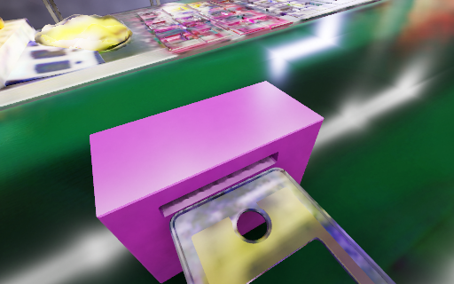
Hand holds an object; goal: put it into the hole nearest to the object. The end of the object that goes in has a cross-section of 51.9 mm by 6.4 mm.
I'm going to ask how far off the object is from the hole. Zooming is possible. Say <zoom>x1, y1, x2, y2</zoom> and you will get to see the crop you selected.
<zoom>90, 74, 300, 284</zoom>
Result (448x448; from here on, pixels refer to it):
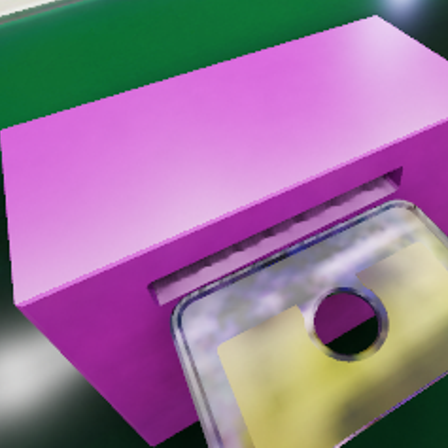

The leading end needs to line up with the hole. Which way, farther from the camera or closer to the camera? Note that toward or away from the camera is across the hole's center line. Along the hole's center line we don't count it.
Closer

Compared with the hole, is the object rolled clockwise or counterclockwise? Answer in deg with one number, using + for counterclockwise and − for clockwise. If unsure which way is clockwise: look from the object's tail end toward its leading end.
-1

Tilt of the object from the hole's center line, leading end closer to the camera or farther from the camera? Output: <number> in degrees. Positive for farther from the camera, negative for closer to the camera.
+1

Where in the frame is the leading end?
(296, 251)

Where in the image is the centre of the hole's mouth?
(290, 230)

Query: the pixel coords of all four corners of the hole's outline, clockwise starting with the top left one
(145, 284), (403, 165), (398, 189), (156, 307)

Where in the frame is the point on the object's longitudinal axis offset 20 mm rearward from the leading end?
(355, 342)

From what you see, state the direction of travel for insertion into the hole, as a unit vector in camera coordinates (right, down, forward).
[-0.49, -0.59, 0.65]

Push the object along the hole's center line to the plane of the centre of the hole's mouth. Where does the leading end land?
(292, 244)

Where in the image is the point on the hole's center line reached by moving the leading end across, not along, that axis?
(294, 237)
